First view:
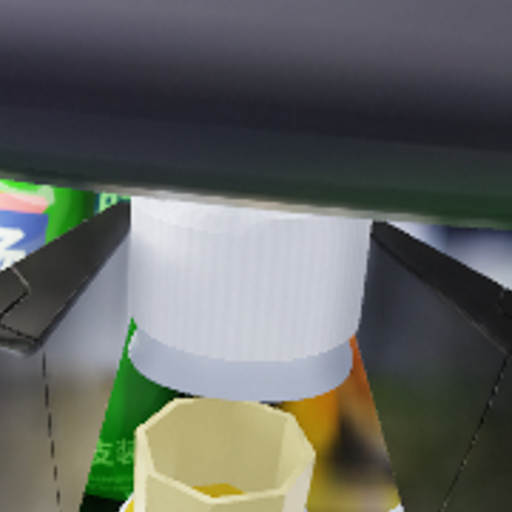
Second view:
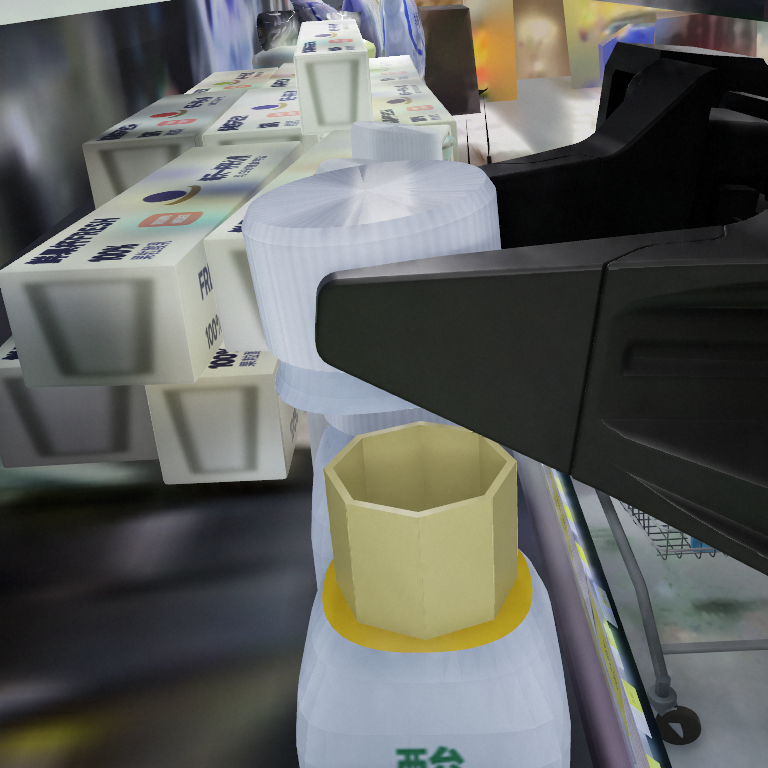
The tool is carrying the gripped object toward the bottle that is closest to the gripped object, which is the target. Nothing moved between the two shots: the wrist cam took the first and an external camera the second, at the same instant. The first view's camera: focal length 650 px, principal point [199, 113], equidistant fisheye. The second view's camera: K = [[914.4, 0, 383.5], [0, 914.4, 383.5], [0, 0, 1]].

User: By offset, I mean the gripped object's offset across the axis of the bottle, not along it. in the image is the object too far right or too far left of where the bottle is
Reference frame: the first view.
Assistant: too far right
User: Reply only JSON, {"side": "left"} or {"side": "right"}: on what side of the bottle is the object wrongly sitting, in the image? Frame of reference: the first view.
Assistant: {"side": "right"}
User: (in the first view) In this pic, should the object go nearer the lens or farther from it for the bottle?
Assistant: Nearer
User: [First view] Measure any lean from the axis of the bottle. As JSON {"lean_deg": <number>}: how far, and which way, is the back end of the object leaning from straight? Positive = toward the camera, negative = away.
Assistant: {"lean_deg": -4}
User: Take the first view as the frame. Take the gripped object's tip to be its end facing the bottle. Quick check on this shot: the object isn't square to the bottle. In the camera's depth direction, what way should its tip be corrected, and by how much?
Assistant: Away from the camera, 4°
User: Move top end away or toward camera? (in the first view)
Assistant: toward
